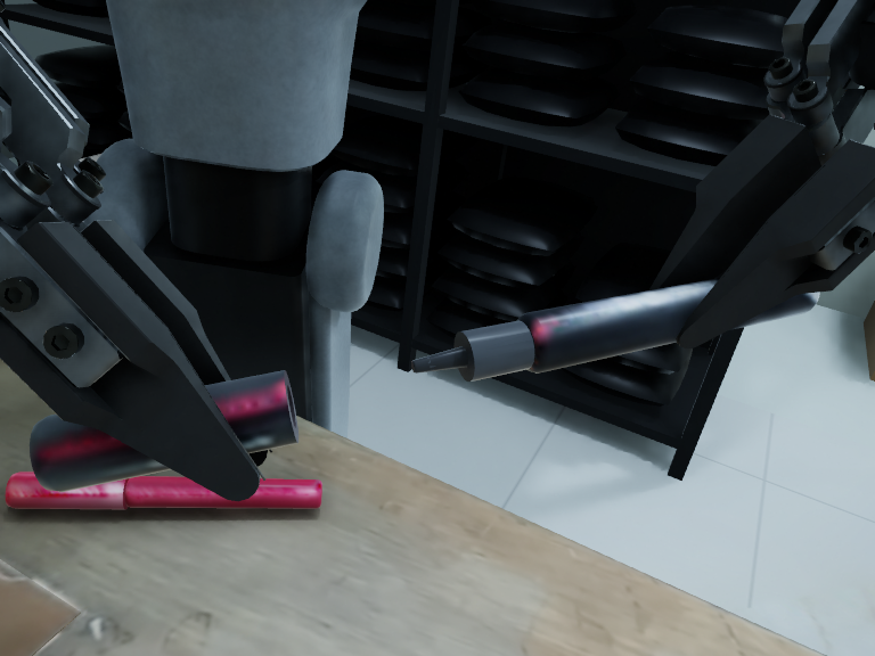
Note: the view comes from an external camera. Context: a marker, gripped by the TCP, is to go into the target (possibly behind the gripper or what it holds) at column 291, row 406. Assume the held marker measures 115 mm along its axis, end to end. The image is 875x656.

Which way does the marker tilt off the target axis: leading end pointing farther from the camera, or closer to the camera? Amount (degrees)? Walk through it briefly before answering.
Leading end at (412, 367)
50 mm back along its center line: (603, 328)
If it were straight, that would be at (623, 325)
The difference has a component of 15.8 px farther from the camera
At about 1.65 px/mm, that's 15.8 / 1.65 = 9.6 mm
Its rear end leans asin(9.6 / 50) = 11° that way, so its leading end points closer to the camera
So: 11° closer
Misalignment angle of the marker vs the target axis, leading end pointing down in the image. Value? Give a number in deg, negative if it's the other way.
0
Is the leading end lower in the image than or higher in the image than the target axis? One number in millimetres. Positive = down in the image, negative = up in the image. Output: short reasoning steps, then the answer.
Leading end at (412, 367), target at (291, 406)
Gap along the axis ≈ 26.8 mm
Pushed straight in, it lands at (291, 390)
Its miss has a component of 15.4 px up in the image
Scale that way ≈ 4.74 px/mm
Offset = 15.4 / 4.74 = 3.2 mm
So: -3.2
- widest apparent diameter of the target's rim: 44 px
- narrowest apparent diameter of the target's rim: 4 px
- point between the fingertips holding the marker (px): (657, 329)
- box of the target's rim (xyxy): [287, 385, 295, 427]
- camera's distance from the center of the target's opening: 14.4 cm
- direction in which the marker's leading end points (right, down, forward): [-0.93, 0.17, -0.33]
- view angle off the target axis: 85°
